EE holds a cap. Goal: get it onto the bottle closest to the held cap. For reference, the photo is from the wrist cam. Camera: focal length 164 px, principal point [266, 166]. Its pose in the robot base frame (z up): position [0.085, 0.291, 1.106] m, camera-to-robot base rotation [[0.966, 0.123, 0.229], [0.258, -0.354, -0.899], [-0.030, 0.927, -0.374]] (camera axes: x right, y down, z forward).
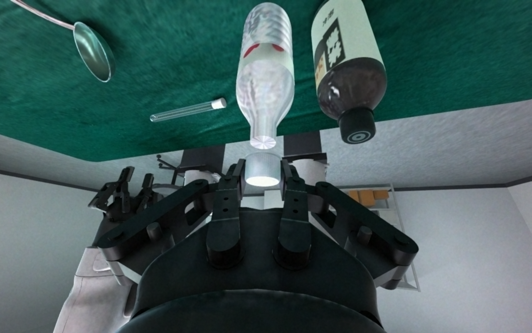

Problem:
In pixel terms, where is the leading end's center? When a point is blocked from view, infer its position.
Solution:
[263, 159]

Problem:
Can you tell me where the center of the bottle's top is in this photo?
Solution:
[262, 143]

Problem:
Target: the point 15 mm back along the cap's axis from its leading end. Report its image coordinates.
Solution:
[262, 174]

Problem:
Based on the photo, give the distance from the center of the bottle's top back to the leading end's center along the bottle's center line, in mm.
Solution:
20

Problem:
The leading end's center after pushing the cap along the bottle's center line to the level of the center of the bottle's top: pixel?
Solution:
[264, 140]

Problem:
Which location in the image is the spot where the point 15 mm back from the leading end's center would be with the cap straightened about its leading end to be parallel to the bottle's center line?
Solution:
[262, 174]

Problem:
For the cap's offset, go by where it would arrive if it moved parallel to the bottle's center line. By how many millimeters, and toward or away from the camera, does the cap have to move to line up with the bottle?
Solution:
5 mm away from the camera.

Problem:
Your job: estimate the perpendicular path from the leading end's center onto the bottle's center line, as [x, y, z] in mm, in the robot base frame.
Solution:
[0.3, -5.5, 0.0]

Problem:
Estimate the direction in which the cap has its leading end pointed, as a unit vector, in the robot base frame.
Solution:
[0.00, -0.01, -1.00]

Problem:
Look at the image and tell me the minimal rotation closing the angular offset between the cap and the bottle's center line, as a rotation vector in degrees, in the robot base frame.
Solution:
[1, 0, 0]
